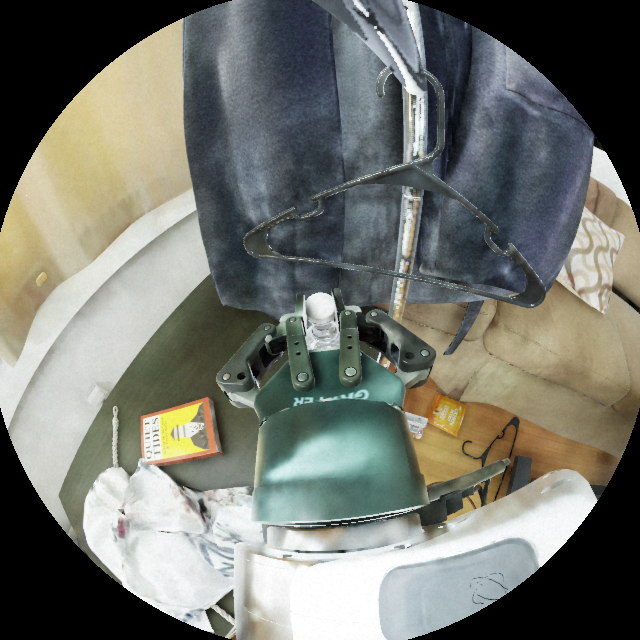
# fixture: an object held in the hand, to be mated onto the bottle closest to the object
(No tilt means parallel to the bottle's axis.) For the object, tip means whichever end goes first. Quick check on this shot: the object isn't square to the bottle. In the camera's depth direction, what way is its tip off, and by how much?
Away from the camera, 14.6°
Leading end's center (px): (320,311)
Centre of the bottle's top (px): (322,323)
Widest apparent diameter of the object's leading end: 31 px
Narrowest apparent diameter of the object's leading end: 27 px
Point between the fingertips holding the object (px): (319,299)
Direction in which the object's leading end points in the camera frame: [0.08, 0.44, 0.90]
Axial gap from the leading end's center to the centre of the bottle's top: 16.5 mm
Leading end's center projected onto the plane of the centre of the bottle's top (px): (322,323)
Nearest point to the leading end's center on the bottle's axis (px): (321,311)
